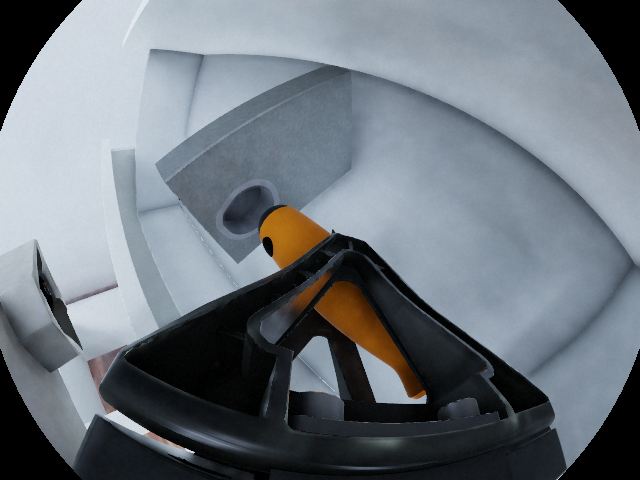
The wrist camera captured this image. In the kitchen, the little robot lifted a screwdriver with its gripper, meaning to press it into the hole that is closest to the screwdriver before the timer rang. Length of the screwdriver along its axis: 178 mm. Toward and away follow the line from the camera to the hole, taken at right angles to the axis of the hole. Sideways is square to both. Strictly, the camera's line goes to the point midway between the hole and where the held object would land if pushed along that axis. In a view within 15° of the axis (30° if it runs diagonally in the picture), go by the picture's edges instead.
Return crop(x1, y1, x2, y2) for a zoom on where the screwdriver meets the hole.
crop(200, 100, 480, 380)
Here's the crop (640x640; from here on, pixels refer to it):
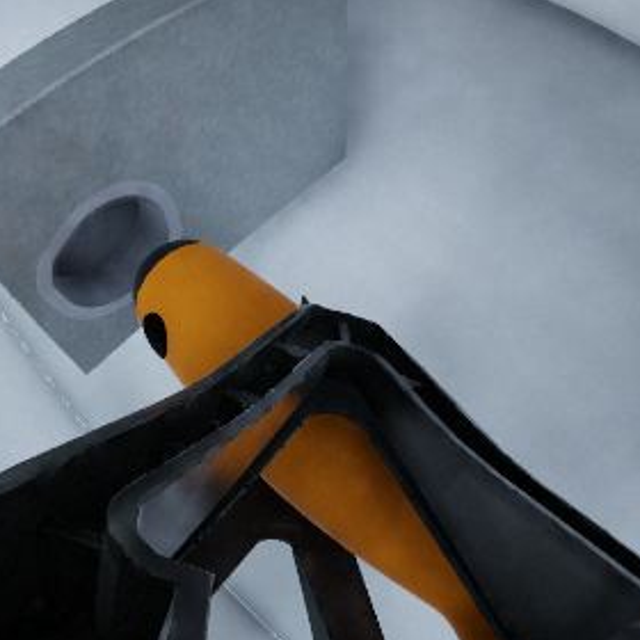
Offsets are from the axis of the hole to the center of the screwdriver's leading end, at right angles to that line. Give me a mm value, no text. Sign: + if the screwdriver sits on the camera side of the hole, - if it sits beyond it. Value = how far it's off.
-3.6
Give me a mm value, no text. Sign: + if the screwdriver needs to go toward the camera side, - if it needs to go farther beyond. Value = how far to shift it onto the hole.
3.6
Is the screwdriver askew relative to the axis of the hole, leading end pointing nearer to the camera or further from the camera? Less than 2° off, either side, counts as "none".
further
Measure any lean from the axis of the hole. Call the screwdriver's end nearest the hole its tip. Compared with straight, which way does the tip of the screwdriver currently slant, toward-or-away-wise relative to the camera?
Away from the camera
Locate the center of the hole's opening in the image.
(114, 253)
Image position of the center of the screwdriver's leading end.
(167, 274)
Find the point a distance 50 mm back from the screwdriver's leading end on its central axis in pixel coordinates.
(332, 438)
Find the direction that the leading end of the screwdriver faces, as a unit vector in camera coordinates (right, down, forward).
[-0.64, -0.57, 0.51]
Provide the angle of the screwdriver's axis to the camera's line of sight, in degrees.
47.4°
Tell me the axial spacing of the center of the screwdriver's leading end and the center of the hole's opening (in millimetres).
11.9 mm
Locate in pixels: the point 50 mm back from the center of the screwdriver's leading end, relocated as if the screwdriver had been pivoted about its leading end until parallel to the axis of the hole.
(346, 435)
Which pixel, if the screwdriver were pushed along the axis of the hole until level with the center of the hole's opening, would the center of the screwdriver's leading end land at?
(136, 245)
